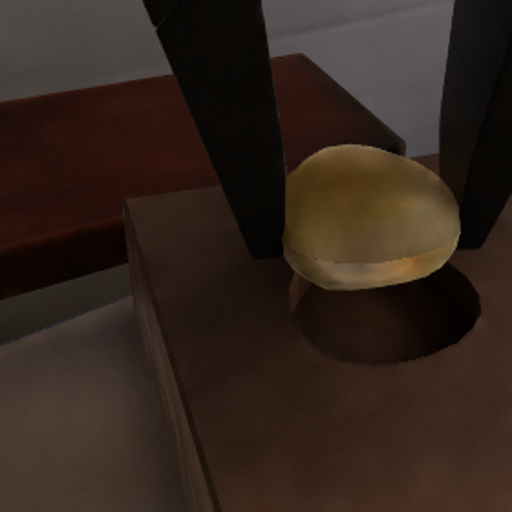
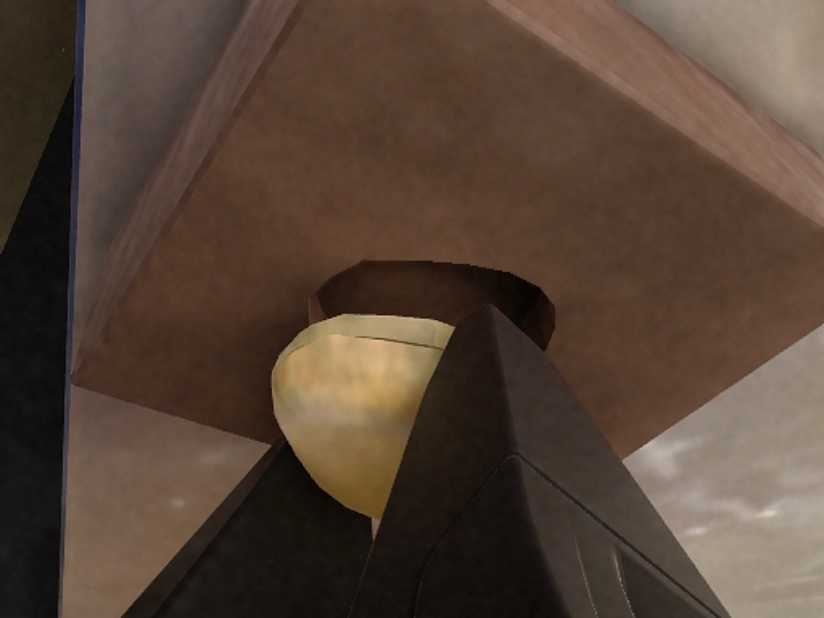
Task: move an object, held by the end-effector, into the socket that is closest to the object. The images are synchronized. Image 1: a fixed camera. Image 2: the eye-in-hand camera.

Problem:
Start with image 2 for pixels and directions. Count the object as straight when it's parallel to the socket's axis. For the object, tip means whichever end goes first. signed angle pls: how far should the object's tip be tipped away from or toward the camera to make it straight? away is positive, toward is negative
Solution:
-6.9°
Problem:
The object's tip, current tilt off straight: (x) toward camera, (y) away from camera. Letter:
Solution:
y
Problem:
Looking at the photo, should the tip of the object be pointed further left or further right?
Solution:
It should be pointed further left.
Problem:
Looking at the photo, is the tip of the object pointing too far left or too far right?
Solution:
It's pointing too far right.
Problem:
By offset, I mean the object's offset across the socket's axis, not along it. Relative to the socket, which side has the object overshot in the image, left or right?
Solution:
Left
